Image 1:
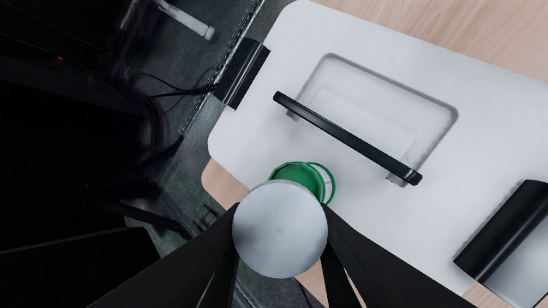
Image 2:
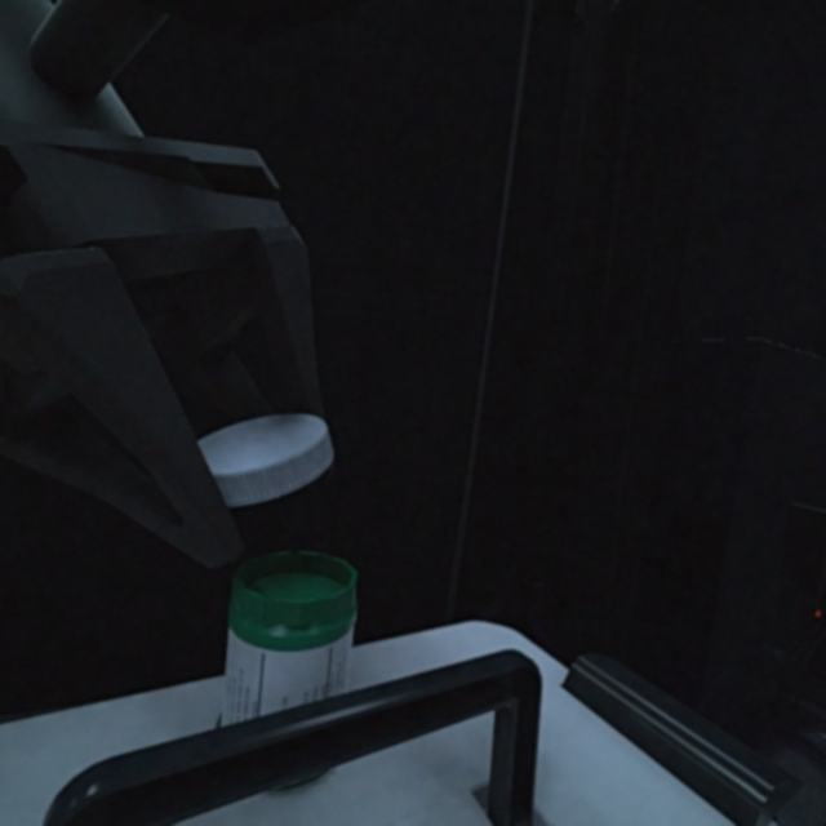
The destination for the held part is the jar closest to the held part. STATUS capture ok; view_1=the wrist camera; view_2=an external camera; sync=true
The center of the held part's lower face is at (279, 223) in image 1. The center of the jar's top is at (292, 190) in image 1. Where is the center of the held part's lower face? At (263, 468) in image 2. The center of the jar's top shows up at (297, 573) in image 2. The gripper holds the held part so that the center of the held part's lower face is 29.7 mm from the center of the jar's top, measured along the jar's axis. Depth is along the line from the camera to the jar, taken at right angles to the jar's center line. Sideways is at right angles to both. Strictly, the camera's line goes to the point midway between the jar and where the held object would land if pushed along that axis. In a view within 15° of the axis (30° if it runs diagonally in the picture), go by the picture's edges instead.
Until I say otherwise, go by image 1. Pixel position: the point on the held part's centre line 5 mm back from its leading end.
(279, 227)
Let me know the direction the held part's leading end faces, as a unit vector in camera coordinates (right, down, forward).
[0.04, -0.01, 1.00]
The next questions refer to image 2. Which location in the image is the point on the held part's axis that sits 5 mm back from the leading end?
(259, 452)
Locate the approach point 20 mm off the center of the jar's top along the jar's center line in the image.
(303, 507)
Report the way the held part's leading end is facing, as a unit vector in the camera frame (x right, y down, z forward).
[0.13, 0.93, 0.34]
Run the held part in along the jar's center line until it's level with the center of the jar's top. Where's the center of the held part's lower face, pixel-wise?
(255, 566)
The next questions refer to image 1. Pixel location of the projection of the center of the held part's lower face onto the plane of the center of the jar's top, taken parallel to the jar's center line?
(298, 212)
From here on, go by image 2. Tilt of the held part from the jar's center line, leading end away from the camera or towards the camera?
Away
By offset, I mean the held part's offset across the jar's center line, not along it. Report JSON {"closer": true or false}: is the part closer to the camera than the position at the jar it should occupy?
{"closer": false}
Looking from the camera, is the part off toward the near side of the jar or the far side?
Far side
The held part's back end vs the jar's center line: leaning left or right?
Left
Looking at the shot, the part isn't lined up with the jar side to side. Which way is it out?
Left
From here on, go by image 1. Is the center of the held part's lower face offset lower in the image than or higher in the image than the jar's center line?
Lower
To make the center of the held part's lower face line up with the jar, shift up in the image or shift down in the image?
Up
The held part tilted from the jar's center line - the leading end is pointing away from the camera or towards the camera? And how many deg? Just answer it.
Away, 16.8°
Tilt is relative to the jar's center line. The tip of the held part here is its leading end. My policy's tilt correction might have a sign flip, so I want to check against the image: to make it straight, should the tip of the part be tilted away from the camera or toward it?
The tip should be tilted toward the camera.
